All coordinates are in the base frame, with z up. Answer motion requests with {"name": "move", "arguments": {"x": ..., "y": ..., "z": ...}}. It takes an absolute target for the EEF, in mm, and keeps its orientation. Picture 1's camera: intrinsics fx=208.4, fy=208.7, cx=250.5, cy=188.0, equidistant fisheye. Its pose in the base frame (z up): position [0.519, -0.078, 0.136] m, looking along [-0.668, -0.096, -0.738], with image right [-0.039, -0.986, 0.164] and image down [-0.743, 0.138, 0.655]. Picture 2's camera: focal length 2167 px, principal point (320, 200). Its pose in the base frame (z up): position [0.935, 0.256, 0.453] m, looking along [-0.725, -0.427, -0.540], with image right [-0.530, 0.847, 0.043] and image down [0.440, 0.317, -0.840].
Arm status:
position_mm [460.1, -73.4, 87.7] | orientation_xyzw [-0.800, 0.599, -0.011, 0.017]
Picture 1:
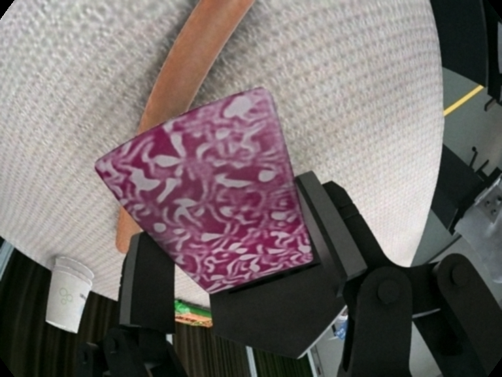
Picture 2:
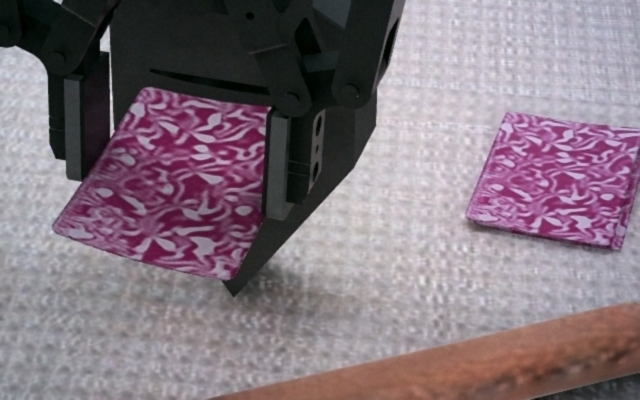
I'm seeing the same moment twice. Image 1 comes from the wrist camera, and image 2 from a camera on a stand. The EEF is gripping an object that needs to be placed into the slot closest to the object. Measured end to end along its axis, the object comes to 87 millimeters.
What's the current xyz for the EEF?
[460.1, -73.4, 87.7]
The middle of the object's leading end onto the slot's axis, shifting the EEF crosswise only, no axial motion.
{"name": "move", "arguments": {"x": 461.2, "y": -77.2, "z": 82.5}}
